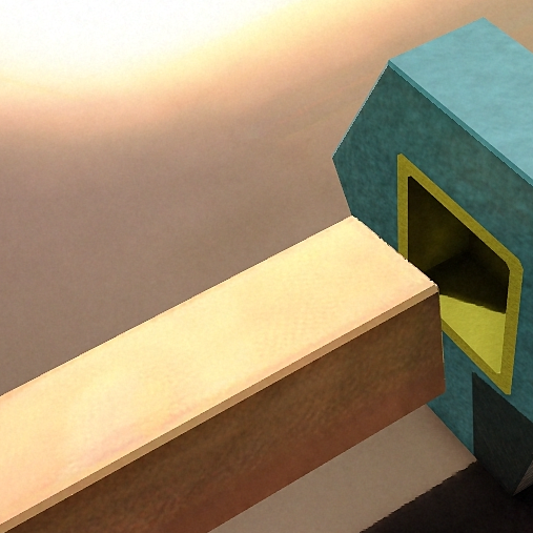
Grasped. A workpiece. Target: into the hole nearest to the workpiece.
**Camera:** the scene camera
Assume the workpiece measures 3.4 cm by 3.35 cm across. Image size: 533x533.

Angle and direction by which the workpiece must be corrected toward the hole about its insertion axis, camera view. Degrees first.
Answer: 6° clockwise

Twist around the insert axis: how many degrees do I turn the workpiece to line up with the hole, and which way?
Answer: 6°, clockwise

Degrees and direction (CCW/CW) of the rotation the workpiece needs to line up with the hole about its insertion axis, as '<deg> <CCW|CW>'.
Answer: 6 CW
